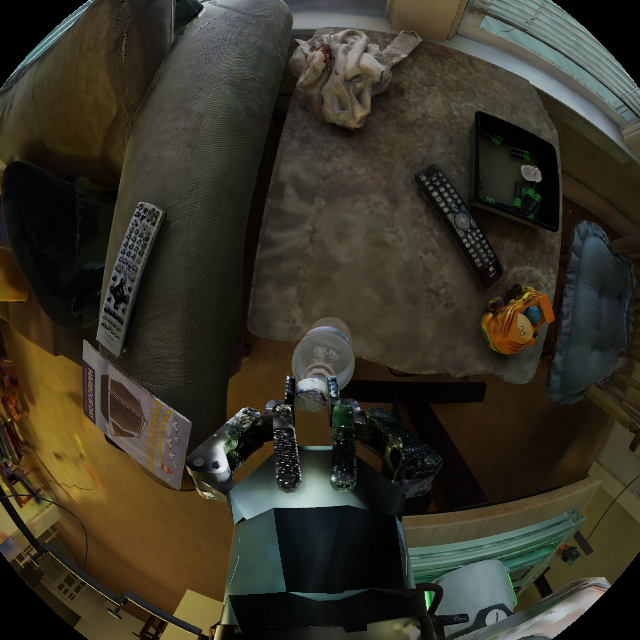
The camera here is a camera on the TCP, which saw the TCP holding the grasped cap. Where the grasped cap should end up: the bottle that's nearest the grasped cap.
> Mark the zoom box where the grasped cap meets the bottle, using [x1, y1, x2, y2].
[240, 340, 340, 440]
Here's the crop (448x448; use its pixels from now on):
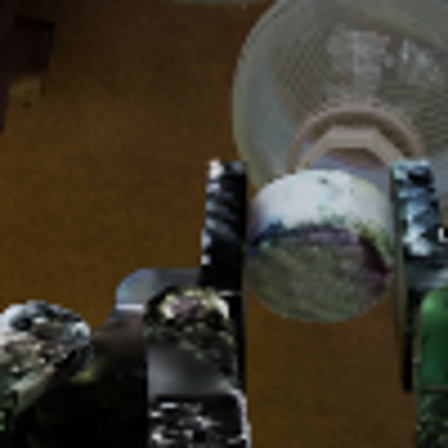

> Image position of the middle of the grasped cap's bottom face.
(321, 229)

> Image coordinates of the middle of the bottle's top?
(350, 190)

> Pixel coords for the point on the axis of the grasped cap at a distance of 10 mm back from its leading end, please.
(321, 270)

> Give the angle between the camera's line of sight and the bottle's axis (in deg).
22

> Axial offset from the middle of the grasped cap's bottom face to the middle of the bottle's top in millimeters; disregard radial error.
23.5 mm

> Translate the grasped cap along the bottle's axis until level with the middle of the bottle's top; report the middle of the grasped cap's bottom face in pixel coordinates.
(335, 180)

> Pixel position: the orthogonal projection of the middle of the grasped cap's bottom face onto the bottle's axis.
(336, 240)

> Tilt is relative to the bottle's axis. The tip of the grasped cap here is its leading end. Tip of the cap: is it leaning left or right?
Left.

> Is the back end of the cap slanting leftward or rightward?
It slants rightward.

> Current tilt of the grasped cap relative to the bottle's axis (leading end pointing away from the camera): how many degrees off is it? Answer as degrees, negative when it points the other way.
-17

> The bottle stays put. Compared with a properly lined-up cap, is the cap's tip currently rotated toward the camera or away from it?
The tip is rotated 17° toward the camera.

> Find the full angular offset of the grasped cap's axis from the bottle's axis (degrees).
21
